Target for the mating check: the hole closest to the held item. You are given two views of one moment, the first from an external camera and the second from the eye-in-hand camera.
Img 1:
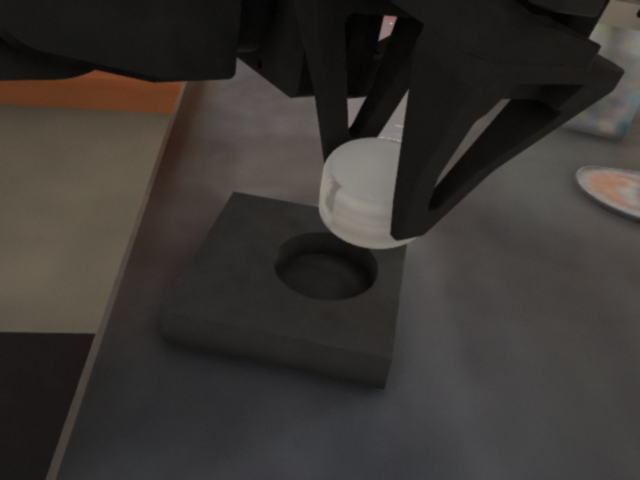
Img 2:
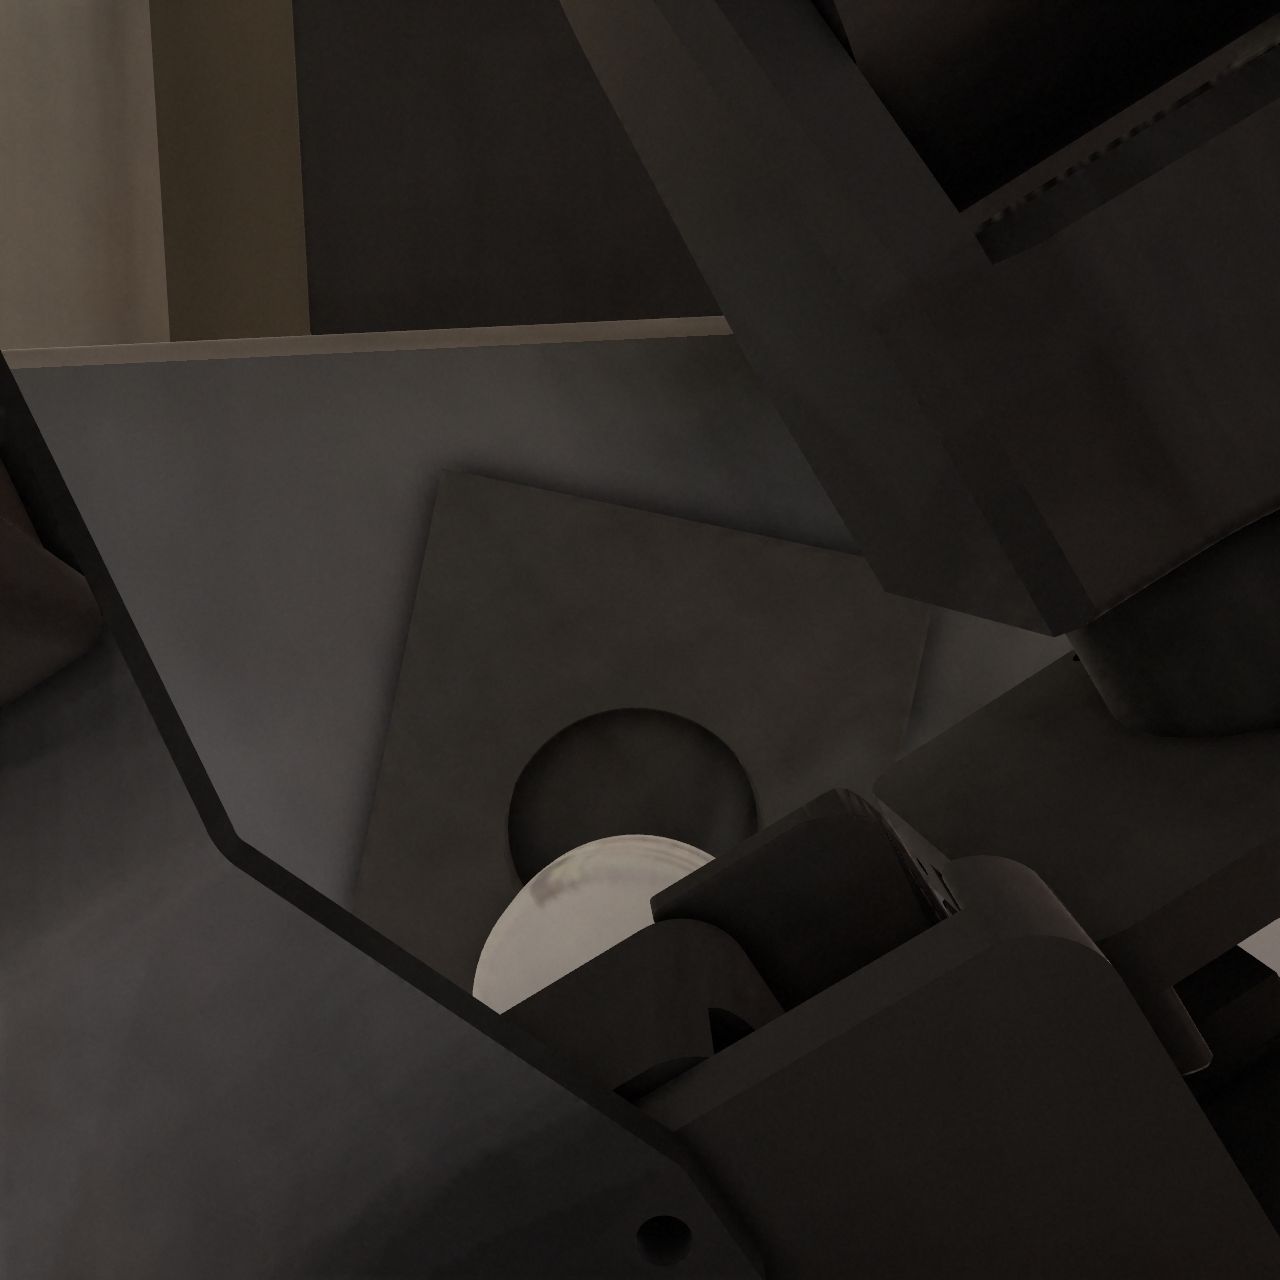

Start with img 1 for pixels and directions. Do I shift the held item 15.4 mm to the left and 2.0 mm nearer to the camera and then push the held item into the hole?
No. Swing the held item's back end 10° further from the camera, pivoting on its leading end. Then make that move, and slide it straight in.
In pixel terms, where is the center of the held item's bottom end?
x=373, y=210
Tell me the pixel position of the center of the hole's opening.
x=326, y=263
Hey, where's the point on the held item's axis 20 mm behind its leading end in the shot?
x=379, y=169
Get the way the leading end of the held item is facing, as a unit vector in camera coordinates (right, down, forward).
[-0.04, 0.68, 0.73]
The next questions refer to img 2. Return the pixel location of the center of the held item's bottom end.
x=639, y=979
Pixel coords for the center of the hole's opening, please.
x=635, y=838
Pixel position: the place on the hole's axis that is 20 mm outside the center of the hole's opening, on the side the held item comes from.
x=638, y=861
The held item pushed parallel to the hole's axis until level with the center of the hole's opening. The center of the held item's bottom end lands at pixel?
x=634, y=933
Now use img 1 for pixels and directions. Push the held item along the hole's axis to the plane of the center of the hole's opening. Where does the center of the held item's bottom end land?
x=363, y=266
